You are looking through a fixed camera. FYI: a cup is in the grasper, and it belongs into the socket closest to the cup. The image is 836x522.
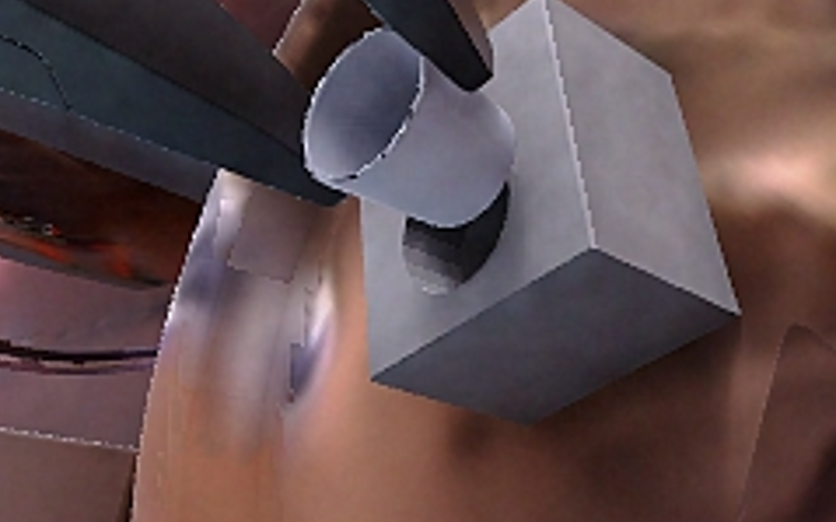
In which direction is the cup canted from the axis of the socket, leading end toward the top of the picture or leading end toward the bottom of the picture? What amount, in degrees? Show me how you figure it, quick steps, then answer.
Leading end at (465, 166)
10 mm back along its center line: (414, 135)
If it were straight, that would be at (409, 139)
The difference has a component of 5.7 px toward the top of the picture
At about 7.76 px/mm, that's 5.7 / 7.76 = 0.7 mm
Its rear end leans asin(0.7 / 10) = 4° that way, so its leading end points toward the bottom of the picture
Final answer: 4° down

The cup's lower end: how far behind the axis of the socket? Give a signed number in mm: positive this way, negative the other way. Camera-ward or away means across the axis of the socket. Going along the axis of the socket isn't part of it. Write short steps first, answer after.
Leading end at (465, 166), socket at (453, 218)
Gap along the axis ≈ 5.2 mm
Pushed straight in, it lands at (492, 179)
Its miss has a component of 19.5 px toward the viewer
Scale that way ≈ 4.42 px/mm
Offset = 19.5 / 4.42 = 4.4 mm
Final answer: -4.4

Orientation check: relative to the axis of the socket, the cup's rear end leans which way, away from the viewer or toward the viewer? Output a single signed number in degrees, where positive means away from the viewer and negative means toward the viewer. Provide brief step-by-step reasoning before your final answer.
If it were straight, the cup would be seen about 53° from end-on
It's seen about 51° from end-on
Its rear end leans 53 - 51 = 2° toward the viewer, so its leading end points away from the viewer
Final answer: -2
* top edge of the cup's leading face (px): (497, 106)
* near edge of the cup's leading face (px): (507, 184)
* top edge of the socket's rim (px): (486, 147)
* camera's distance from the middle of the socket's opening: 14.7 cm
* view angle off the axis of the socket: 52°
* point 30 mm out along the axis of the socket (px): (276, 140)
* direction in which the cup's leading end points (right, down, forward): [0.65, 0.40, 0.65]
